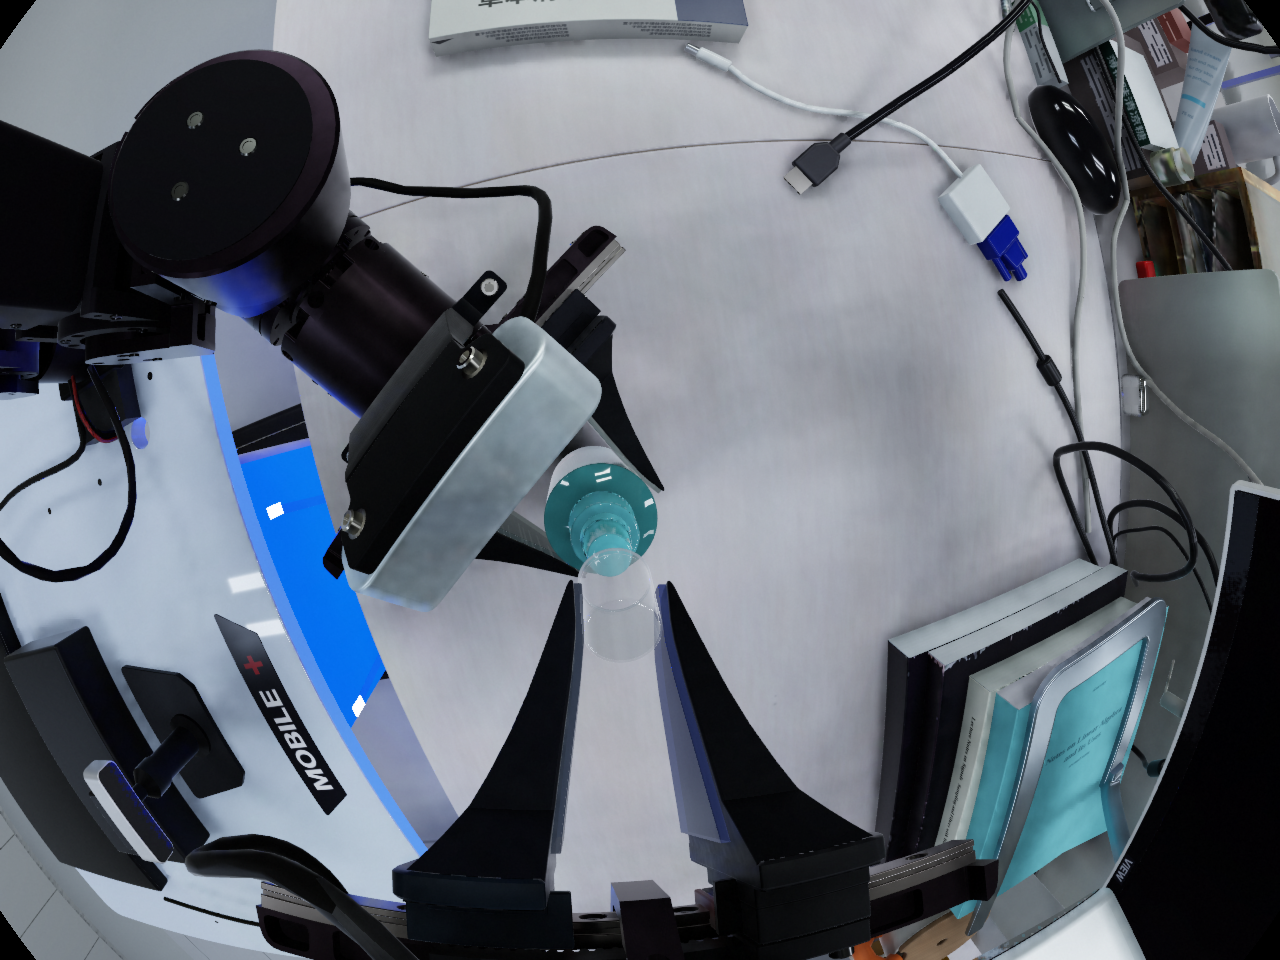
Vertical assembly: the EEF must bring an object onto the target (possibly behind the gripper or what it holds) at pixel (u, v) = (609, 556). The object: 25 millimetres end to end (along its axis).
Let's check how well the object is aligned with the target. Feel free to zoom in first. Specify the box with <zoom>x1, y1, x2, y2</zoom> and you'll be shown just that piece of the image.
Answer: <zoom>520, 510, 690, 680</zoom>
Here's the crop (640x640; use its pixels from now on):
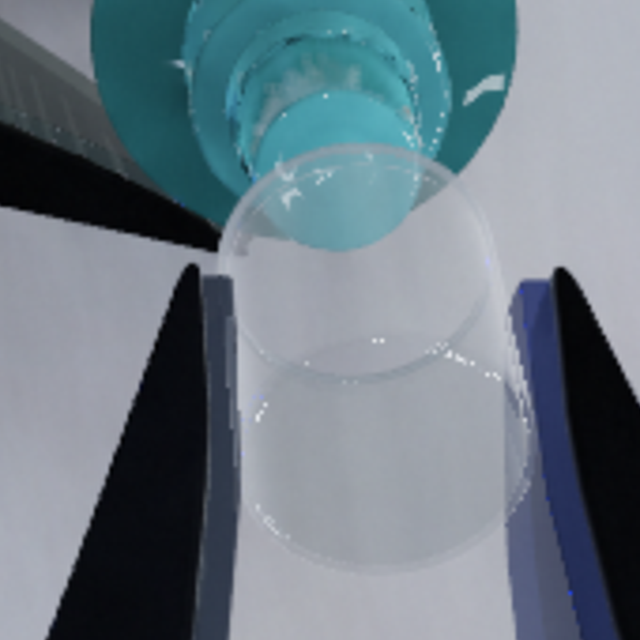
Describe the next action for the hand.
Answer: Swing the object's back end 9° closer to the camera, pivoting on its leading end. Then slide it straight on.
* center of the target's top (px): (338, 174)
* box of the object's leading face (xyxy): [217, 142, 493, 381]
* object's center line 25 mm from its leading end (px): (387, 462)
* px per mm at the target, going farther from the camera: 11.2
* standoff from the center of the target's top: 22.8 mm
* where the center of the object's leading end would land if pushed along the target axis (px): (336, 170)
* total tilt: 9°
